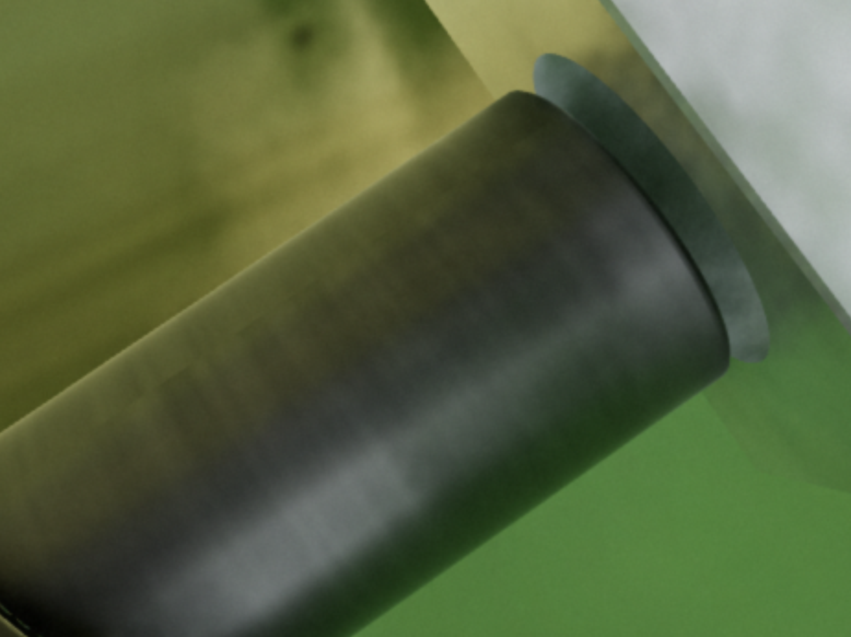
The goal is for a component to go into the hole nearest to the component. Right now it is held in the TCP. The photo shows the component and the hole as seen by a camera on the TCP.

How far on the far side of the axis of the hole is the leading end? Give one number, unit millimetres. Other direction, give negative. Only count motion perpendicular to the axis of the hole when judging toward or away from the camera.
3.7
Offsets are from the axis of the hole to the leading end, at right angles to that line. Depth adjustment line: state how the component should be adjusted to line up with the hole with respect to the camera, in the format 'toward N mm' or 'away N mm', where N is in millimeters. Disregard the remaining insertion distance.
toward 3.7 mm
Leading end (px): (612, 228)
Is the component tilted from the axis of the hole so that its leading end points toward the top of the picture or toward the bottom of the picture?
Up
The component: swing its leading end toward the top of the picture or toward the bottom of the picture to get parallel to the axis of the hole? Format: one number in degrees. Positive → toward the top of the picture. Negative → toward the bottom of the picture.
-2
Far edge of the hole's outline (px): (605, 229)
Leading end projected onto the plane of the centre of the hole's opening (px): (634, 214)
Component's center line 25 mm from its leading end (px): (392, 379)
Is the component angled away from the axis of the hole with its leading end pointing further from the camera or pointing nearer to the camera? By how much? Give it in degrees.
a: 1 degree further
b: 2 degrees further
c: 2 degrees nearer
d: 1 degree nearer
b
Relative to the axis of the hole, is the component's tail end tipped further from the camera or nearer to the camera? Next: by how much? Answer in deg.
2 degrees nearer
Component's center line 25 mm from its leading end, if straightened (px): (388, 372)
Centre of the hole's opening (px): (641, 206)
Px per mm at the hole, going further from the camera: 2.9
